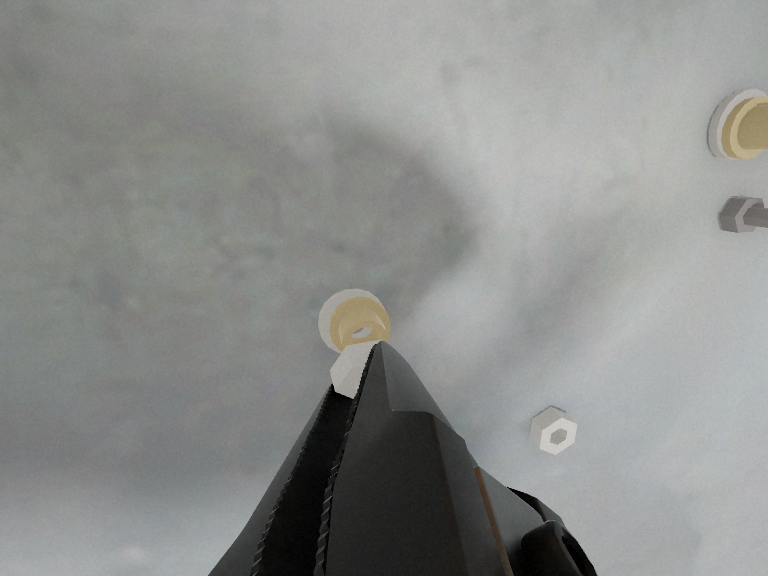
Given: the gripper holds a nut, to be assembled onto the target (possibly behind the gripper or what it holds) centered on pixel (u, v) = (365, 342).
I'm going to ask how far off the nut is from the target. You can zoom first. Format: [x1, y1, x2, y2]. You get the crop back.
[290, 290, 410, 410]
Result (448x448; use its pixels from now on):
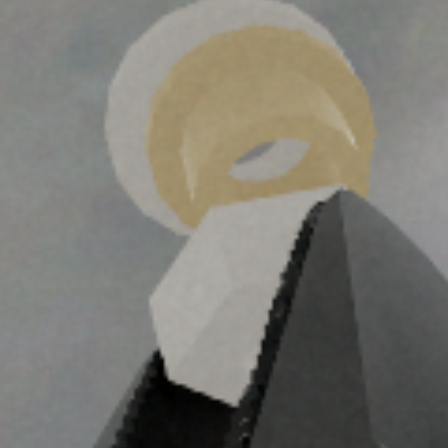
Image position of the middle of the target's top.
[282, 196]
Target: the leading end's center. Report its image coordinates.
[277, 274]
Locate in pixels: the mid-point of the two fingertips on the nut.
[295, 269]
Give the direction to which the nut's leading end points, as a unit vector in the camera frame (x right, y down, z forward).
[-0.27, -0.59, 0.76]
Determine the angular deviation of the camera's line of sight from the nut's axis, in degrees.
50°
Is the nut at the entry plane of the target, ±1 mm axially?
No
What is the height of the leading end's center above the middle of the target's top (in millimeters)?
8 mm
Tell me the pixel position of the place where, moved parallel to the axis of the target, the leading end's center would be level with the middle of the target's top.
[253, 198]
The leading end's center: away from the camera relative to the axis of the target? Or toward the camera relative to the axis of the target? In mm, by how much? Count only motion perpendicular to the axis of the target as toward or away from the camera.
0 mm
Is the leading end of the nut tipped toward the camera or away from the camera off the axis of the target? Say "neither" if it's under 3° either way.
Toward
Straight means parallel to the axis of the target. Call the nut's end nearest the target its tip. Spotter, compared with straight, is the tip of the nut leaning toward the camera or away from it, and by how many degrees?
Toward the camera, 19°
